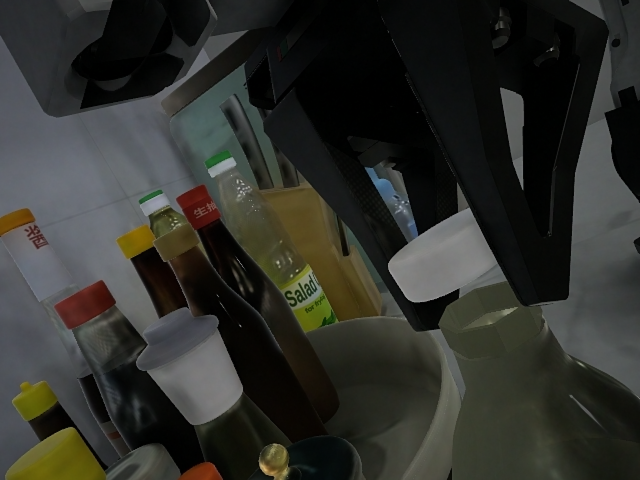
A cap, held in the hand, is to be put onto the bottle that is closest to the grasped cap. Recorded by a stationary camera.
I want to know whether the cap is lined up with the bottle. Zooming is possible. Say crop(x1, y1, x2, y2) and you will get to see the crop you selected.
crop(350, 160, 590, 400)
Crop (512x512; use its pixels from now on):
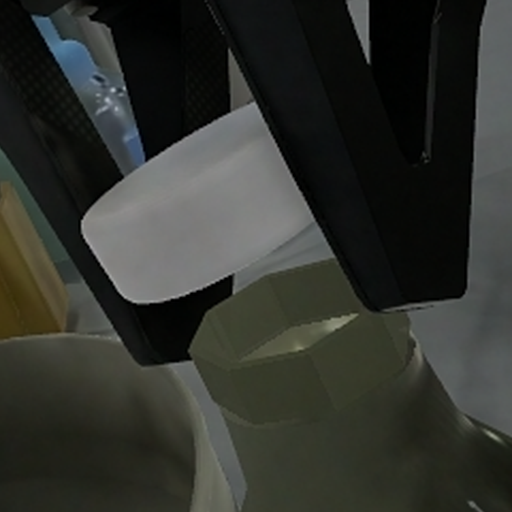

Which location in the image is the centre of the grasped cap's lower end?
[236, 235]

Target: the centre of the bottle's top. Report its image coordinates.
[285, 310]

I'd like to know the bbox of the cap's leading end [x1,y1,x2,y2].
[126, 165, 356, 309]

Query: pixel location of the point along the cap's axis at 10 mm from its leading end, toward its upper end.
[192, 167]

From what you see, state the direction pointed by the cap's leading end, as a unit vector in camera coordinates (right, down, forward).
[0.55, 0.84, 0.04]

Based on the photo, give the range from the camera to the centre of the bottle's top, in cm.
13.8 cm

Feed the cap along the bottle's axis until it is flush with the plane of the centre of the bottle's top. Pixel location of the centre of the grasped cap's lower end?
[277, 322]

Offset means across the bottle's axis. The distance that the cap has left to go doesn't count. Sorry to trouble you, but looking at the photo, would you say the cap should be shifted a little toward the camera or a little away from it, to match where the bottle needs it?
away

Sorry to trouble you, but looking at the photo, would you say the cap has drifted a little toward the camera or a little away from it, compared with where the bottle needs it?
toward

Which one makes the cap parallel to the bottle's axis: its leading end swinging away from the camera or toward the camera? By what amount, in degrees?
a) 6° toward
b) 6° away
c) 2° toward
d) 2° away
b

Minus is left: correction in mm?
1 mm

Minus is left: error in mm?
-1 mm

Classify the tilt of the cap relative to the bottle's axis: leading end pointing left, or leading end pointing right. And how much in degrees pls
Right, 7°

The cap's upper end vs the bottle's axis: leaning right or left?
Left
